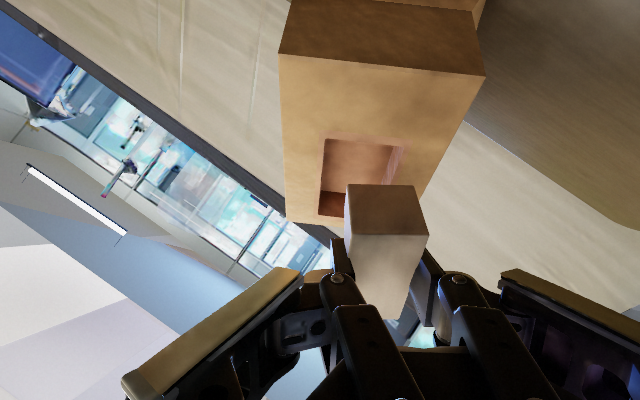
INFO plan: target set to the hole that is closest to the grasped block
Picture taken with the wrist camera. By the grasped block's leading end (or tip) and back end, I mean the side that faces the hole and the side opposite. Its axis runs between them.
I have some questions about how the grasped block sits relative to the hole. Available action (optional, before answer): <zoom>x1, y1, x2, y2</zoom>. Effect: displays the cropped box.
<zoom>270, 50, 520, 300</zoom>
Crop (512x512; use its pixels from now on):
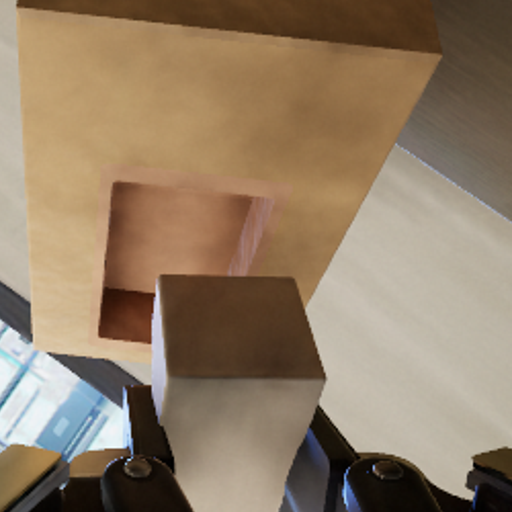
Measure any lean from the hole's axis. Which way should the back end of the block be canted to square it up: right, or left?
It should be canted left.
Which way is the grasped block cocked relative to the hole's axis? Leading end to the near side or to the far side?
Far side
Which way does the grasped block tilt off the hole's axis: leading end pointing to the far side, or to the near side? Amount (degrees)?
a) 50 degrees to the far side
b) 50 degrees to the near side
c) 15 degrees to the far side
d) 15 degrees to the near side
c
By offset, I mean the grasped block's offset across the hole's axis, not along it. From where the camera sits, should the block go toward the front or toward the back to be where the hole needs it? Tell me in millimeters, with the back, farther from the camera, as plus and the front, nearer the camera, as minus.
-7.2 mm
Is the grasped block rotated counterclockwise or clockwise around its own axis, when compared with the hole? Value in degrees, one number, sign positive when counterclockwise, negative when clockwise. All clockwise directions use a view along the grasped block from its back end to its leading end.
1
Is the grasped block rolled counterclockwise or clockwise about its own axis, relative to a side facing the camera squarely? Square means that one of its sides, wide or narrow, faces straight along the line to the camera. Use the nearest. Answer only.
Clockwise
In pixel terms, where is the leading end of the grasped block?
[206, 373]
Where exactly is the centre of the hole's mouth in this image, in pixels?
[172, 279]
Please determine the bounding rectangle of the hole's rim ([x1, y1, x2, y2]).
[97, 180, 276, 351]
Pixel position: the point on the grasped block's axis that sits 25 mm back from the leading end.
[220, 460]
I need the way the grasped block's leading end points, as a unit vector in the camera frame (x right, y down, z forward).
[-0.01, -0.67, 0.74]
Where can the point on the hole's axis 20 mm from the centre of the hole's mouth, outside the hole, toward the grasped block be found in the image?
[168, 350]
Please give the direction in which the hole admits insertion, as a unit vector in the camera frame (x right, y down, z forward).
[0.10, -0.84, 0.54]
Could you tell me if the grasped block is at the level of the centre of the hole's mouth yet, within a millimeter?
No
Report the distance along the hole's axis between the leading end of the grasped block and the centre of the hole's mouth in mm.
21.7 mm
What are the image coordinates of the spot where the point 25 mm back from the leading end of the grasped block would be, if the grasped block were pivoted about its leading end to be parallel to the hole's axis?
[203, 474]
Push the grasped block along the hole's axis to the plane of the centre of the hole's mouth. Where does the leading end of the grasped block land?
[208, 296]
